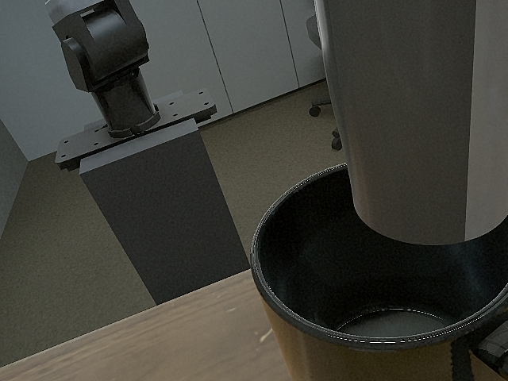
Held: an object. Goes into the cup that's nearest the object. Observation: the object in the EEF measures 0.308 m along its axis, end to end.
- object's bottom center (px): (428, 197)
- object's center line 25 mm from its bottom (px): (427, 127)
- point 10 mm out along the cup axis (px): (374, 207)
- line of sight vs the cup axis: 47°
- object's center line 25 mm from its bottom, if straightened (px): (424, 128)
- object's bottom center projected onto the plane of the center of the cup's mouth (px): (429, 228)
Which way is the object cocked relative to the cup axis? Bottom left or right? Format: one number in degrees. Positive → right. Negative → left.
-1
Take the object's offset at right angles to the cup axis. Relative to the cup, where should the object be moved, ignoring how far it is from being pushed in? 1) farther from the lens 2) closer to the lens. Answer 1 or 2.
1
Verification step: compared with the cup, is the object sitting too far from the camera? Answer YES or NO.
NO
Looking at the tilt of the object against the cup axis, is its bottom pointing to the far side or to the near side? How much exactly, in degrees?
1° to the near side
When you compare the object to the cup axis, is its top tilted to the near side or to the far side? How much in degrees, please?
1° to the far side
